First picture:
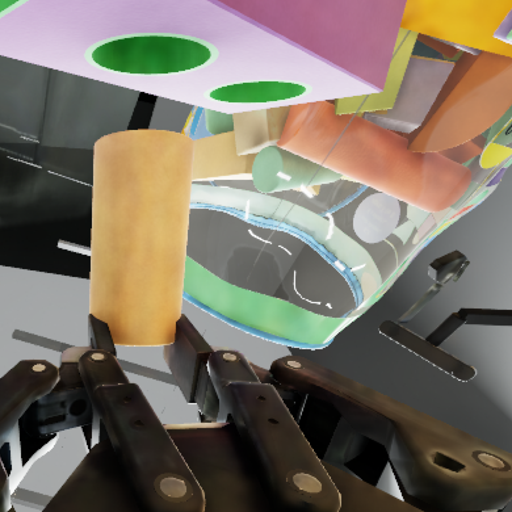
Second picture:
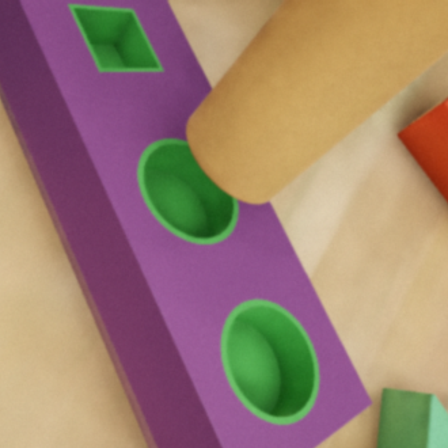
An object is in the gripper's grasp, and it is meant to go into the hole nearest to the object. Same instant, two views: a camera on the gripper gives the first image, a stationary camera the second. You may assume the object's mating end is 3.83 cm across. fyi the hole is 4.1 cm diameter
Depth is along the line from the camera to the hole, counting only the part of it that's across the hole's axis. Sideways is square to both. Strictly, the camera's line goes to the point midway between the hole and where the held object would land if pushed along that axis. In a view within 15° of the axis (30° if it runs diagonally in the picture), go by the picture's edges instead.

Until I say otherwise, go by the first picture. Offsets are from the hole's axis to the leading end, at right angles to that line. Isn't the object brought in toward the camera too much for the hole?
No
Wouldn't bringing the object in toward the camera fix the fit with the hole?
Yes
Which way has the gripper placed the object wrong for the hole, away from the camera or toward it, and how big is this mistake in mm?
Away from the camera, 4.2 mm.
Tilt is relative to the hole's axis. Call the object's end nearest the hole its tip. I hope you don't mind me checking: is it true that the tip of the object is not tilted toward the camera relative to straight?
Yes
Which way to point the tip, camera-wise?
Toward the camera.
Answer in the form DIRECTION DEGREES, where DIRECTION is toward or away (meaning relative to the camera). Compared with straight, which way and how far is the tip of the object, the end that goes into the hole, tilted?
away 8
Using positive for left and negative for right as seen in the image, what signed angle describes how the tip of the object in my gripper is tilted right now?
2°
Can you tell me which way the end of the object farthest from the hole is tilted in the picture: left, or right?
Right
